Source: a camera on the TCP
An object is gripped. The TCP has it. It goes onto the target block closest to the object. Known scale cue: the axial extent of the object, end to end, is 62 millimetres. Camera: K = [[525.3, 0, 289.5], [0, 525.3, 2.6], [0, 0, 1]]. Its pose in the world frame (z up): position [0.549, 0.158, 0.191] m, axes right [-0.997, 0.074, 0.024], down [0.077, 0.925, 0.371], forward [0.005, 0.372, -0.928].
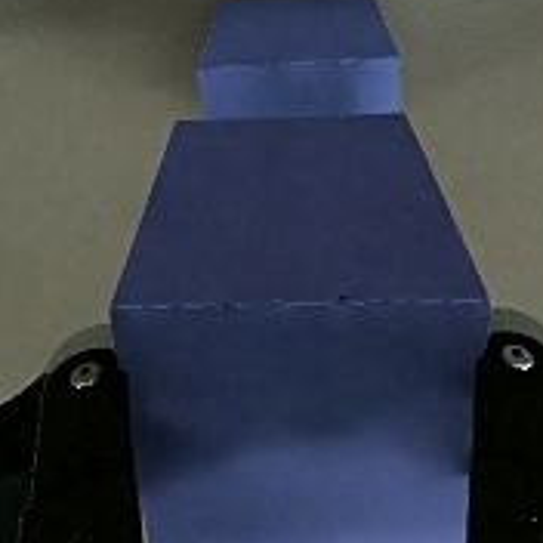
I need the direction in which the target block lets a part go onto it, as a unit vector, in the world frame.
[0.00, 0.00, -1.00]

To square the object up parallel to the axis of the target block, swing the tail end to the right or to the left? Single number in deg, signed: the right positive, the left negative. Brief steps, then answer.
Leading end at [295, 210]
50 mm back along its center line: [302, 383]
If it were straight, that would be at [303, 406]
The difference has a component of 0.2 px to the right
At about 5.34 px/mm, that's 0.2 / 5.34 = 0.0 mm
Its tail end leans asin(0.0 / 50) = 0° that way
Final answer: 0

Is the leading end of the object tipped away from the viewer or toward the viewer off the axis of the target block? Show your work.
Leading end at [295, 210]
50 mm back along its center line: [302, 383]
If it were straight, that would be at [303, 406]
The difference has a component of 20.8 px toward the viewer
At about 3.48 px/mm, that's 20.8 / 3.48 = 6.0 mm
Its tail end leans asin(6.0 / 50) = 7° that way, so its leading end points away from the viewer
Final answer: away

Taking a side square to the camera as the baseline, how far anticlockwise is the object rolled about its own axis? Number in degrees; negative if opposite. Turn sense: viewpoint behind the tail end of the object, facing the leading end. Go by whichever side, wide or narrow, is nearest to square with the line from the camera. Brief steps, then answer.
Across its leading end, its midline runs from [185, 216] to [404, 205]
Square to the camera, that would run from [185, 215] to [404, 206]
So it's rolled about 1° anticlockwise
Final answer: 1

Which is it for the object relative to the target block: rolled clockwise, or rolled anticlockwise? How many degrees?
clockwise, 1°

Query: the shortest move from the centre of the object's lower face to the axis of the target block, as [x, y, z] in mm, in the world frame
[-4.2, -1.5, 0.0]

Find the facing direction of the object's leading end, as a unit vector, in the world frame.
[0.00, 0.12, -0.99]

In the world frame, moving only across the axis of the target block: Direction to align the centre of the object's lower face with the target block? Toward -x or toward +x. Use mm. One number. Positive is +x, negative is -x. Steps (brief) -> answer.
Move to the right ≈ 4.1 mm, along [-1.00, 0.02, 0.00]
Move away from the viewer ≈ -1.6 mm, along [0.02, 1.00, 0.00]
x: 4.1 × -1.0 + -1.6 × 0.02 = -4.1 mm
Final answer: -4.1

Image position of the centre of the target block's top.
[305, 147]

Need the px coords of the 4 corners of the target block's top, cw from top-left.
[196, 70], [403, 56], [400, 215], [219, 227]

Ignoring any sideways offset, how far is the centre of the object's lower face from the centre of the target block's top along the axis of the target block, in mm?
25.5 mm

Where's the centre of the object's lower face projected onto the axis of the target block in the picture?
[309, 205]

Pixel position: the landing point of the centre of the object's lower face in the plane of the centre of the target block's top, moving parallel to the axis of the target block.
[292, 152]

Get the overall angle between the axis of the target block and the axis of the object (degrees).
7°
